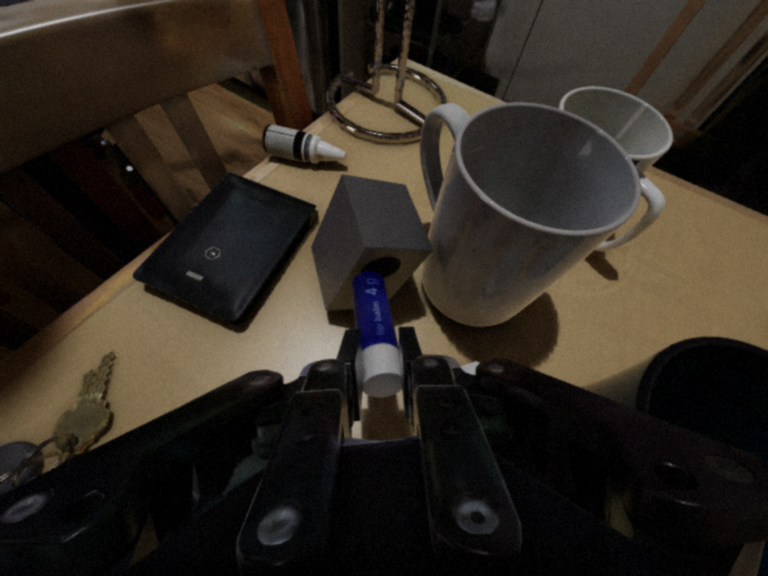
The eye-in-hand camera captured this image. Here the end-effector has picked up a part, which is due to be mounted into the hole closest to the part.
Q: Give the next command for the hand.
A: Tilt the part's back end 4° right and 23° to the far side, pivoting on its leading end. Shift the part 10 mm right and 4 mm to the far side. Then push it straight in.
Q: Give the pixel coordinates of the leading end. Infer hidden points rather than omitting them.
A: [368, 283]
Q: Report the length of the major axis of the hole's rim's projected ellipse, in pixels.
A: 42
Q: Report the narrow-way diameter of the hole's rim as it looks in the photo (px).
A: 20
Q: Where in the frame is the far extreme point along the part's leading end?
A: [371, 295]
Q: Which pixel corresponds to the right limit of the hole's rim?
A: [400, 262]
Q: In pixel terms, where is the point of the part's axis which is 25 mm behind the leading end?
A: [372, 314]
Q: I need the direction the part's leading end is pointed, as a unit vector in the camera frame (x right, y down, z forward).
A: [-0.14, -0.65, 0.75]
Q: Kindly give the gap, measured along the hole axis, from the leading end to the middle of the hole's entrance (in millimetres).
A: 9
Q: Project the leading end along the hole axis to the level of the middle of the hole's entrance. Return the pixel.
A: [363, 270]
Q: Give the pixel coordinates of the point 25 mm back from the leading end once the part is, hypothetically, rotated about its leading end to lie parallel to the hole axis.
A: [379, 323]
